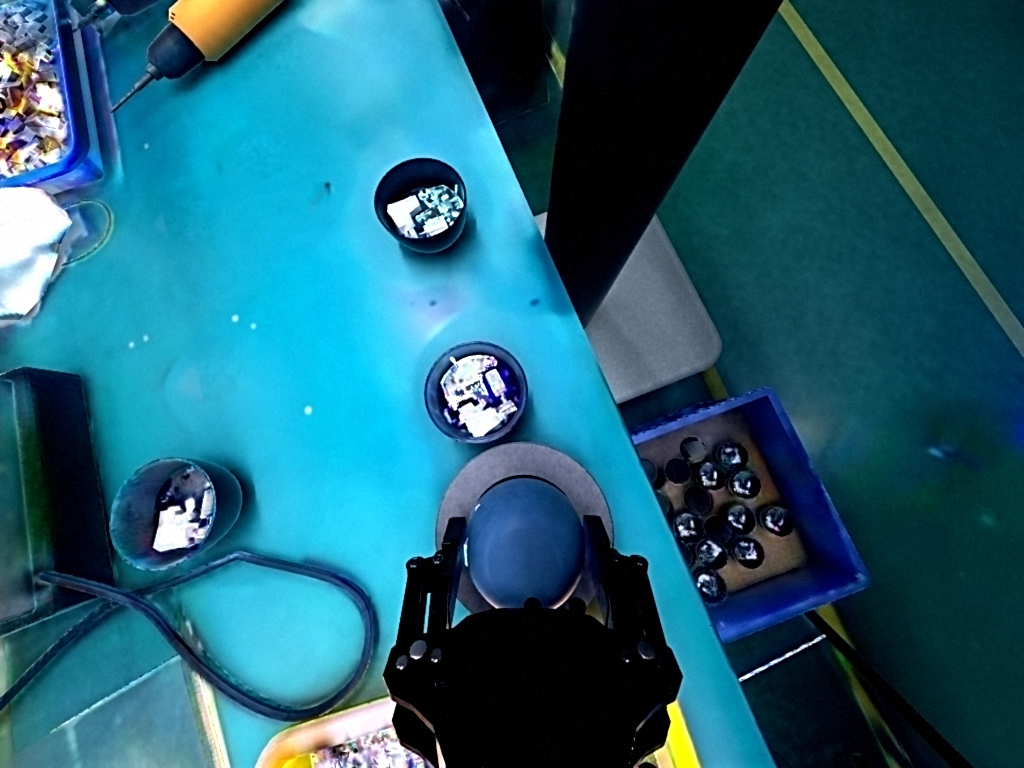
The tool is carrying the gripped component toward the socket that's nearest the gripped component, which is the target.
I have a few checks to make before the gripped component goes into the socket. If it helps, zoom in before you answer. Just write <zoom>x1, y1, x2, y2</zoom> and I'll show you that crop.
<zoom>400, 410, 650, 660</zoom>
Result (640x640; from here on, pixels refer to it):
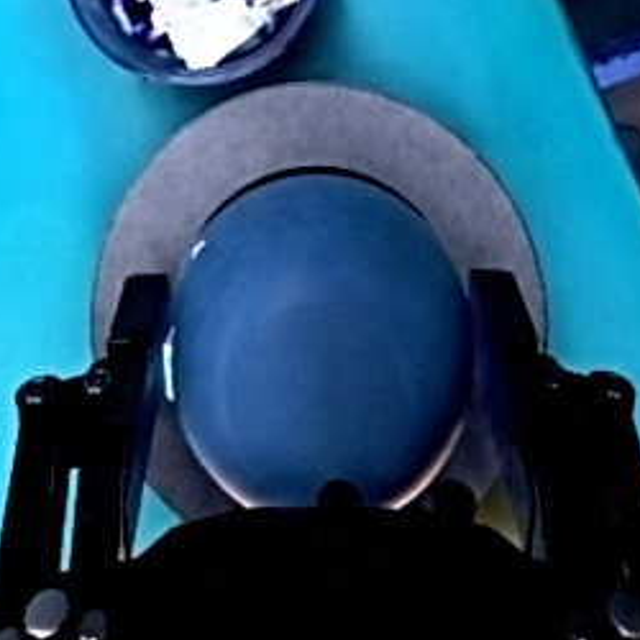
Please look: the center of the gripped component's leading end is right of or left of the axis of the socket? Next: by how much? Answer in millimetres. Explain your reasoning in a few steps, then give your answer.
Leading end at (318, 327), socket at (317, 314)
Gap along the axis ≈ 13.7 mm
Pushed straight in, it lands at (317, 309)
Its miss has a component of 0.4 px right
Scale that way ≈ 4.51 px/mm
Offset = 0.4 / 4.51 = 0.1 mm
Final answer: right, 0.1 mm
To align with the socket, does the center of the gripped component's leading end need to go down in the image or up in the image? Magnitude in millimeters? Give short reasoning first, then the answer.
Leading end at (318, 327), socket at (317, 314)
Gap along the axis ≈ 13.7 mm
Pushed straight in, it lands at (317, 309)
Its miss has a component of 5.3 px up in the image
Scale that way ≈ 4.79 px/mm
Offset = 5.3 / 4.79 = 1.1 mm
Final answer: down, 1.1 mm
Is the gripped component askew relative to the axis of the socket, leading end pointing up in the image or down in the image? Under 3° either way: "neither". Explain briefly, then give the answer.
Leading end at (318, 327)
30 mm back along its center line: (323, 392)
If it were straight, that would be at (320, 378)
The difference has a component of 13.8 px down in the image
At about 6.33 px/mm, that's 13.8 / 6.33 = 2.2 mm
Its rear end leans asin(2.2 / 30) = 4° that way, so its leading end points up in the image
Final answer: up
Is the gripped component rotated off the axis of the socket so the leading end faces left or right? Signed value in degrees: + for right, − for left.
-1
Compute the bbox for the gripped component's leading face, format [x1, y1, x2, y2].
[168, 173, 469, 487]
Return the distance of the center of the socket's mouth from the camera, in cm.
20.4 cm
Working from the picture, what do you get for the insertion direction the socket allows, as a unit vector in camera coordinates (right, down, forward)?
[0.03, 0.17, 0.98]
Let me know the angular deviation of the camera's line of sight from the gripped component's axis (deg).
20°
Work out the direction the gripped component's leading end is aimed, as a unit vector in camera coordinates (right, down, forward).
[0.01, 0.10, 0.99]
